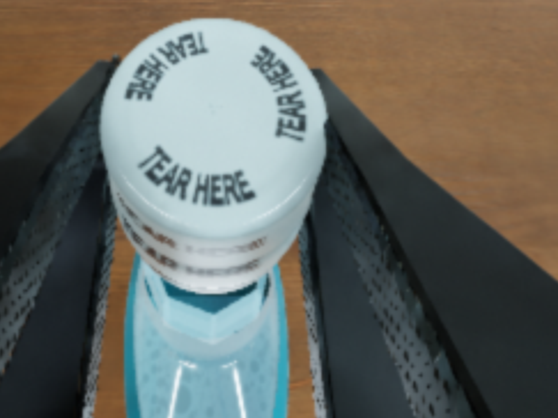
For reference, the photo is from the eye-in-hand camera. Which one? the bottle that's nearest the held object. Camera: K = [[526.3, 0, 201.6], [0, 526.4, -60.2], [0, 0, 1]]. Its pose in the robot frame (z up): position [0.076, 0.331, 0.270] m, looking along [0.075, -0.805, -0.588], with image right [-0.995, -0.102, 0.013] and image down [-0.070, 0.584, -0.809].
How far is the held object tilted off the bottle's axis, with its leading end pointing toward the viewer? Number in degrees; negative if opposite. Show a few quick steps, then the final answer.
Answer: Leading end at [210, 190]
30 mm back along its center line: [213, 116]
If it were straight, that would be at [214, 81]
The difference has a component of 32.7 px toward the viewer
At about 5.83 px/mm, that's 32.7 / 5.83 = 5.6 mm
Its upper end leans asin(5.6 / 30) = 11° that way, so its leading end points away from the viewer
Answer: -11
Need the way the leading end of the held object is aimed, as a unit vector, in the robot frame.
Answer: [0.01, -0.19, -0.98]
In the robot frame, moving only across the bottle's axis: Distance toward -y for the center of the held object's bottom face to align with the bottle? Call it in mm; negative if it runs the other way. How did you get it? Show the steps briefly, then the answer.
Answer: Move to the right ≈ 0.2 mm, along [-1.00, -0.05, 0.00]
Move away from the viewer ≈ -0.3 mm, along [0.05, -1.00, 0.00]
y: 0.2 × -0.05 + -0.3 × -1.0 = 0.3 mm
Answer: -0.3
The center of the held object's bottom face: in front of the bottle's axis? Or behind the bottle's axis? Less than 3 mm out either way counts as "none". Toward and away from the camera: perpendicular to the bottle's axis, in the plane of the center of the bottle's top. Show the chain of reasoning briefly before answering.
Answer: Leading end at [210, 190], bottle at [208, 246]
Gap along the axis ≈ 20.9 mm
Pushed straight on, it lands at [207, 244]
Its miss has a component of 1.8 px away from the viewer
Scale that way ≈ 5.2 px/mm
Offset = 1.8 / 5.2 = 0.3 mm
Answer: none
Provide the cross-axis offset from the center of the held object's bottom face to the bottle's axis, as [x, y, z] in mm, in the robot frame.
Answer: [-0.2, 0.3, 0.0]
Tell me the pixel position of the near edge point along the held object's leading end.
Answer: [205, 294]
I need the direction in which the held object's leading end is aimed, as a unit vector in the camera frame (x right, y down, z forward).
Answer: [0.00, 0.68, 0.73]
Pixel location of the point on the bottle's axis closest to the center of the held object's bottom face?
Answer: [211, 191]
